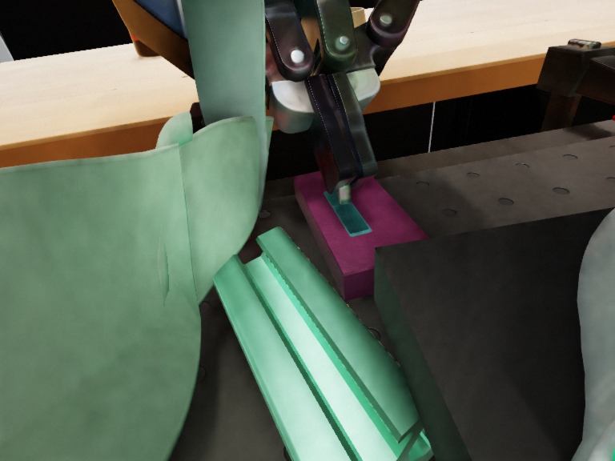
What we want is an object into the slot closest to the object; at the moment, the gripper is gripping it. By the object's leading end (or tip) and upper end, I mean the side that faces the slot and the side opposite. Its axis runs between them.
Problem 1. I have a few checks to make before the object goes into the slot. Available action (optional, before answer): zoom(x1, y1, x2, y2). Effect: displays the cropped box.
zoom(310, 160, 410, 260)
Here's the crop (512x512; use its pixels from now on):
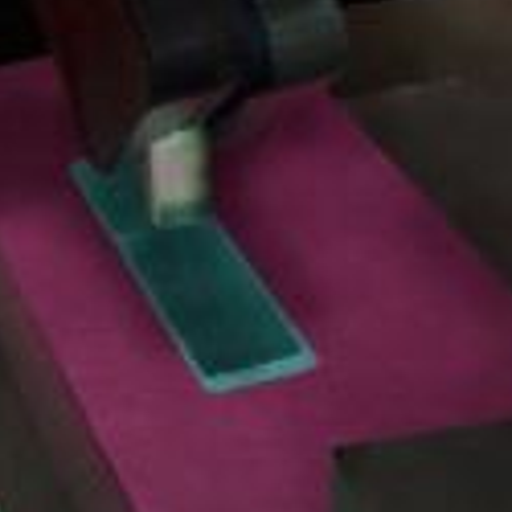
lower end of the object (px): [164, 164]

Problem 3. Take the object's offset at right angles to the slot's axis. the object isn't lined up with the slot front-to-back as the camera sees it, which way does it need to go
forward, toward the camera

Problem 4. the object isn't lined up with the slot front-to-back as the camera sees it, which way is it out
back, away from the camera
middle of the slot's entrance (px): [182, 255]
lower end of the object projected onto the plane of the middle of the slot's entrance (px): [167, 210]
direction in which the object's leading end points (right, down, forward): [0.11, 0.85, 0.52]

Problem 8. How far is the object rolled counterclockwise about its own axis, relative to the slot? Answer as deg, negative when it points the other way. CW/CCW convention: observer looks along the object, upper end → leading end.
-12

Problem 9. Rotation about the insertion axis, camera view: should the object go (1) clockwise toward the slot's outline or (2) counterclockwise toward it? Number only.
2

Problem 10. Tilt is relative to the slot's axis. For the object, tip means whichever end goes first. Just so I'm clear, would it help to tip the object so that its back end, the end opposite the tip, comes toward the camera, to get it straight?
Yes
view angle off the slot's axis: 57°
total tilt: 5°
